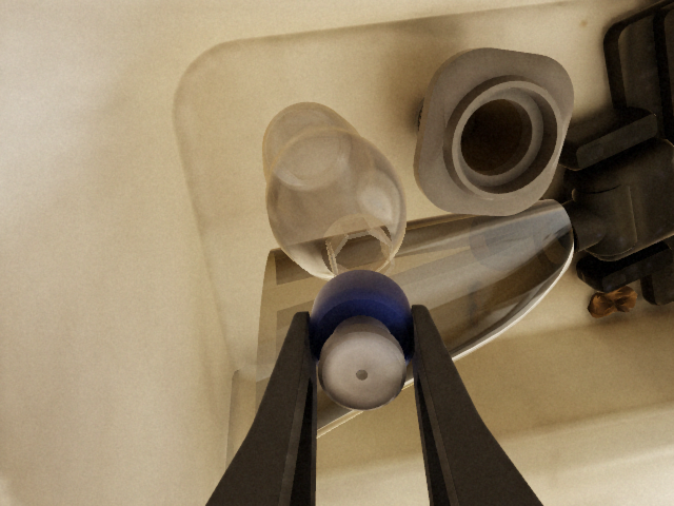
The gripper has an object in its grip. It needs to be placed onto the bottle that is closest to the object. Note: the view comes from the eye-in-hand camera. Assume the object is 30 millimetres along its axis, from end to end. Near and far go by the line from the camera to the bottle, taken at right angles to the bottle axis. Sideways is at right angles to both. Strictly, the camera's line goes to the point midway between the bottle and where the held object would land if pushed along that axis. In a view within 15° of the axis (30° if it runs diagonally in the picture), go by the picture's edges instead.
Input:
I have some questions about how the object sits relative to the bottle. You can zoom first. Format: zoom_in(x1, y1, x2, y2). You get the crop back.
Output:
zoom_in(230, 190, 470, 430)
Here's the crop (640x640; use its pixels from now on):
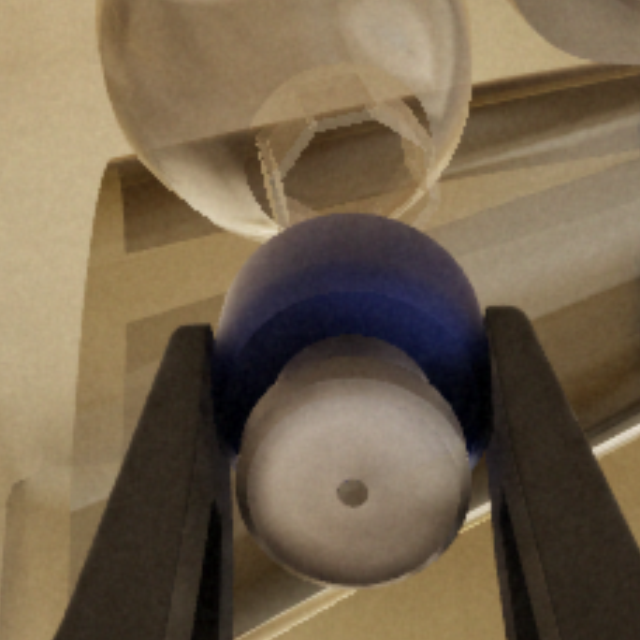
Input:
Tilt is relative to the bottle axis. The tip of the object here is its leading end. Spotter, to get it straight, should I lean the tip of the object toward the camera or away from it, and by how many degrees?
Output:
Toward the camera, 12°
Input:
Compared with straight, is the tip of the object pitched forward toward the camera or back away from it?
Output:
The tip is pitched back away from the camera.
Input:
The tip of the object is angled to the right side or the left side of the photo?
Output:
It is angled to the right side.
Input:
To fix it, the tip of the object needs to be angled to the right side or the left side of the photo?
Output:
It needs to be angled to the left side.
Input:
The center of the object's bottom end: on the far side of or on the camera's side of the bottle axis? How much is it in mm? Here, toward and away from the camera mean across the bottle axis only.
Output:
1.6 mm to the far side
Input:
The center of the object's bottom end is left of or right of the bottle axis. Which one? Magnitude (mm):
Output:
7.0 mm left
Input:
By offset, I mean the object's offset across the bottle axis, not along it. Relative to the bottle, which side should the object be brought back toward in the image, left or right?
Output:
Right
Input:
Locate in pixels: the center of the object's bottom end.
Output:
(350, 338)
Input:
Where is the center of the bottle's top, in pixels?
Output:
(357, 190)
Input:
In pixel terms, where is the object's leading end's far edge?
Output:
(396, 450)
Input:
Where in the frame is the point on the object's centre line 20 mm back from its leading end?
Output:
(352, 432)
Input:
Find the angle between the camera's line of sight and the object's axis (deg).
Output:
23
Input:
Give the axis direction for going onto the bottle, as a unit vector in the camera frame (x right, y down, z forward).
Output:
[-0.15, -0.39, 0.91]
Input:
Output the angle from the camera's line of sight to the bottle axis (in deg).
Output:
27
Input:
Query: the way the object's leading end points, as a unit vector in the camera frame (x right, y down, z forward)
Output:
[0.04, -0.27, 0.96]
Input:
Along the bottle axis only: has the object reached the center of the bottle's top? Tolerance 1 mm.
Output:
No
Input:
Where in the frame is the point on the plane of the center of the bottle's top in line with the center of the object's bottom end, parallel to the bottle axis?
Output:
(307, 225)
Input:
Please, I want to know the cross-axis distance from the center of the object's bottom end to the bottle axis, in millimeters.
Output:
7.2
